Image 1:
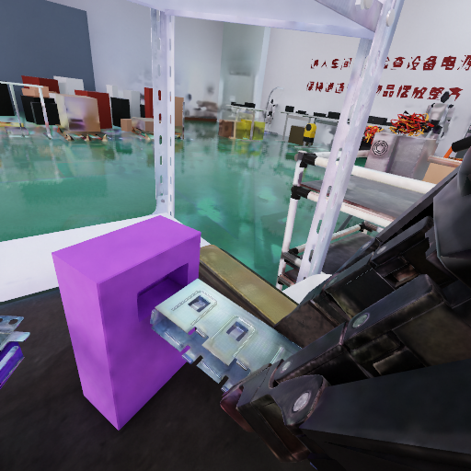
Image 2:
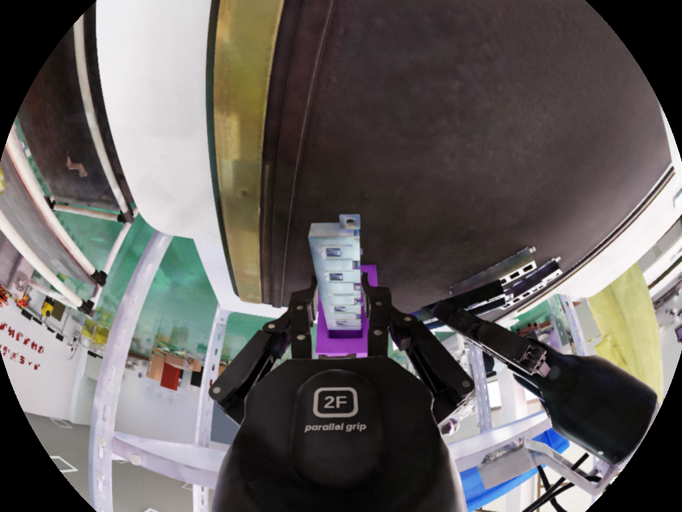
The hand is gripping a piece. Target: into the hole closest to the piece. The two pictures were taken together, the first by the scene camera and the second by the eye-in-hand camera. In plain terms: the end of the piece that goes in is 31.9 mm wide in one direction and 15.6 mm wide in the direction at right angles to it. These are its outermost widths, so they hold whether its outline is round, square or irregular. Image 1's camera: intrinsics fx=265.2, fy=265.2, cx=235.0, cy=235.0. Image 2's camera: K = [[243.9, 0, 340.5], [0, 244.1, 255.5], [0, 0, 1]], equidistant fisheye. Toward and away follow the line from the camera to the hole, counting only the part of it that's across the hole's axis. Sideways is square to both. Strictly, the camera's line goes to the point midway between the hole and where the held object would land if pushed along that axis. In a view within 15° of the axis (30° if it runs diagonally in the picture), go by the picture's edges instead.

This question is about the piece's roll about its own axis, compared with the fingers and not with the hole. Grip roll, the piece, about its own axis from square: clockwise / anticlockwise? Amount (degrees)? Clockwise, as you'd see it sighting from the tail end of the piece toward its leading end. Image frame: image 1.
clockwise, 3 degrees
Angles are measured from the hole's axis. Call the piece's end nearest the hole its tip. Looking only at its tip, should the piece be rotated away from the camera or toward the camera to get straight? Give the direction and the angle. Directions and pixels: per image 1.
Away from the camera, 8°
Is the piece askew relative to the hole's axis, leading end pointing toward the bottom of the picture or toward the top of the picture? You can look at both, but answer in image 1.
up
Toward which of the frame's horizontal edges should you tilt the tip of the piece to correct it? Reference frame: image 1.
Toward the bottom edge
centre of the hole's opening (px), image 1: [165, 290]
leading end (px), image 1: [173, 300]
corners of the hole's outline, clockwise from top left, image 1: [136, 292], [188, 261], [187, 288], [138, 322]
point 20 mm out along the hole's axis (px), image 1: [194, 307]
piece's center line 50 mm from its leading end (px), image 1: [252, 362]
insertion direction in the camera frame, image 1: [-0.83, -0.33, 0.44]
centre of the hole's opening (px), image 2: [345, 329]
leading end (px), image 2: [344, 324]
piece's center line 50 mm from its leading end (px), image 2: [342, 291]
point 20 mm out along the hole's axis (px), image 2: [344, 322]
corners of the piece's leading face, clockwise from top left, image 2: [328, 317], [361, 317], [361, 330], [327, 330]
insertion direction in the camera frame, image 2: [0.05, 0.60, 0.80]
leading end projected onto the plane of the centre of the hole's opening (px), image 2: [344, 326]
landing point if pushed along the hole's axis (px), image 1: [165, 295]
